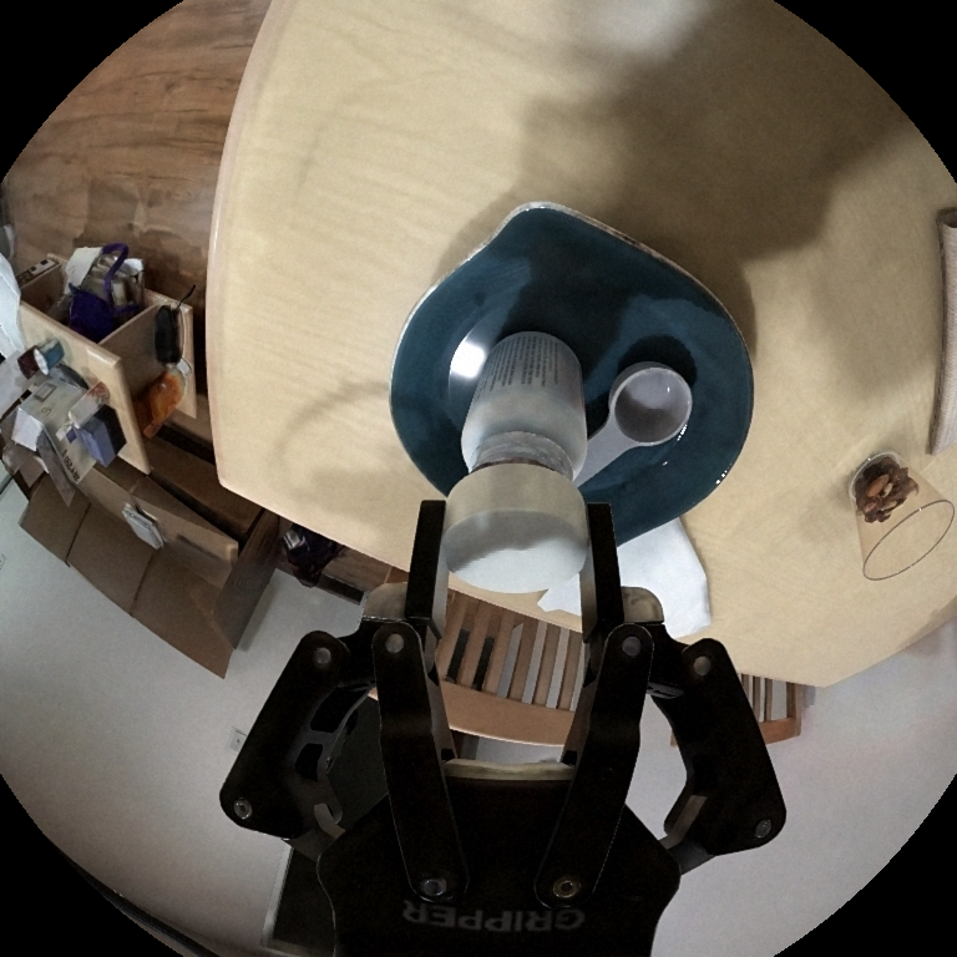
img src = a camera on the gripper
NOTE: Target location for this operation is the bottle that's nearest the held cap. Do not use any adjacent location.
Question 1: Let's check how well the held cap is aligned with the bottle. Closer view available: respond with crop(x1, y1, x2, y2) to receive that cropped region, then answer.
crop(380, 370, 620, 610)
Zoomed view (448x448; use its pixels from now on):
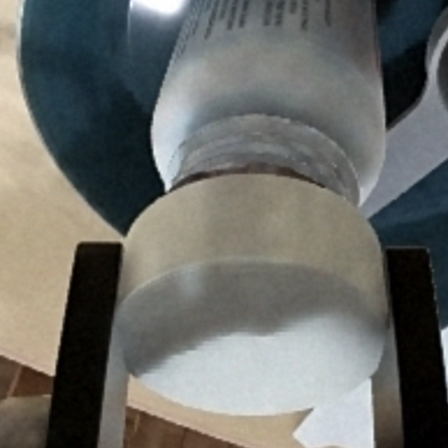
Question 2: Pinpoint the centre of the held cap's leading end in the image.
(251, 268)
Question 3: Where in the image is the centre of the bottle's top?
(257, 236)
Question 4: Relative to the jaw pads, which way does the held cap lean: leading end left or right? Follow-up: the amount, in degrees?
right, 0.4°
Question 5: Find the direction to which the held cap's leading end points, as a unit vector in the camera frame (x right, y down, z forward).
[0.07, -0.70, 0.71]
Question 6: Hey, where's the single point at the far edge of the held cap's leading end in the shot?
(241, 341)
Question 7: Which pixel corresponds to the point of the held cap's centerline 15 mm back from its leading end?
(250, 341)
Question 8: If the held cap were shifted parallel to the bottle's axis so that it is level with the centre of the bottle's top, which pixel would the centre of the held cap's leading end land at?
(259, 214)
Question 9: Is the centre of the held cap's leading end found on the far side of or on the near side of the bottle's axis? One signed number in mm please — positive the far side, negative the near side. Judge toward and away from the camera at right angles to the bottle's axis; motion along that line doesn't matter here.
-6
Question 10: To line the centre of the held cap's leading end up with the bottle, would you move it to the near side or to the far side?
far side
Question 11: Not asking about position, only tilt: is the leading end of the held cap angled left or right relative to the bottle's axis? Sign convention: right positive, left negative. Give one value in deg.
-5.6
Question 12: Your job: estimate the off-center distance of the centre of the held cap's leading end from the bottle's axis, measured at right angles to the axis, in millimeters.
6 mm
